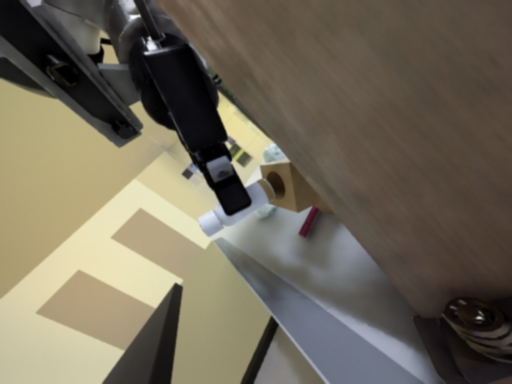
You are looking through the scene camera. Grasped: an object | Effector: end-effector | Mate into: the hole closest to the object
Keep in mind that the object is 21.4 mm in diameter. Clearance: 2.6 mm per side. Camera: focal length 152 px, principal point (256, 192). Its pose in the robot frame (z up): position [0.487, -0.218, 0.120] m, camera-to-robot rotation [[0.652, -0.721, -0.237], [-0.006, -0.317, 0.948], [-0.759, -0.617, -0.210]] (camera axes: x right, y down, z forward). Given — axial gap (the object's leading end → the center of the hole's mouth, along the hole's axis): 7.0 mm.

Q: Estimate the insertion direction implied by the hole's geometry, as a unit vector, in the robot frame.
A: [0.67, 0.50, -0.55]
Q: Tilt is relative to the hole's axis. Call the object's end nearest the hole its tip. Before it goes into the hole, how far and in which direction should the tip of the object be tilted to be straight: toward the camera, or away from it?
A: 12° away from the camera
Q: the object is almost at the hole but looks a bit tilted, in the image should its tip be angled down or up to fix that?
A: its tip should be angled down.
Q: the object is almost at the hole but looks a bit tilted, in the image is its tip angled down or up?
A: its tip is angled up.
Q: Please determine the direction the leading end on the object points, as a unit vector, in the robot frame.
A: [0.85, 0.37, -0.37]
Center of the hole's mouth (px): (275, 185)
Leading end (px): (268, 188)
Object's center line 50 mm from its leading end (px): (217, 219)
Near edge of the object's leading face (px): (272, 187)
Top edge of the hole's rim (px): (270, 171)
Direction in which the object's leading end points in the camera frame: [0.84, -0.50, 0.23]
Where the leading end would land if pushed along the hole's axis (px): (275, 186)
